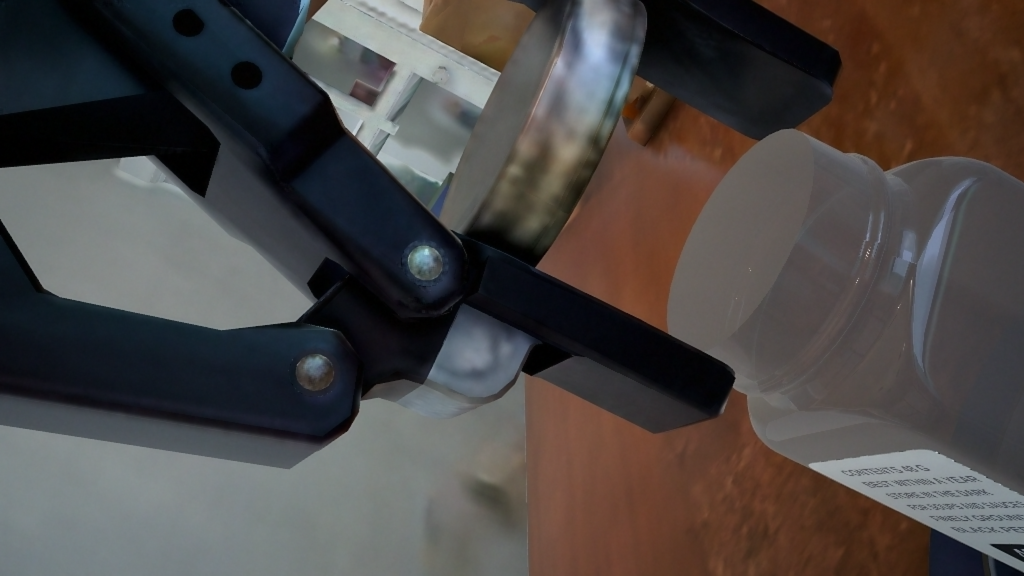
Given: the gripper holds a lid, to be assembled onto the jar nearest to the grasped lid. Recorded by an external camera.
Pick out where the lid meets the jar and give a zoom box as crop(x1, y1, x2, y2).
crop(290, 0, 820, 530)
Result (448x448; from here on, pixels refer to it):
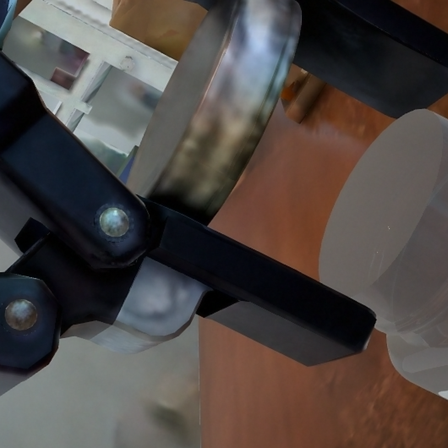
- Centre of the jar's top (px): [376, 202]
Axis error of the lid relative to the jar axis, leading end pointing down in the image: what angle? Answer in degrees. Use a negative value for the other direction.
-1
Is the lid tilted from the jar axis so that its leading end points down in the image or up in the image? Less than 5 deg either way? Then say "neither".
neither
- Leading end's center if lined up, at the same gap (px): [234, 128]
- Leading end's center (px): [234, 126]
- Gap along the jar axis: 28.4 mm
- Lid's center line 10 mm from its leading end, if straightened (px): [182, 98]
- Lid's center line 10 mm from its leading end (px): [181, 99]
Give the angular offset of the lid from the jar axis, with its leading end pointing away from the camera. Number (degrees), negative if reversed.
-3
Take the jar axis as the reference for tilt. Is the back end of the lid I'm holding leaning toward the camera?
No.
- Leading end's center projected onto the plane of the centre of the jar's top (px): [375, 200]
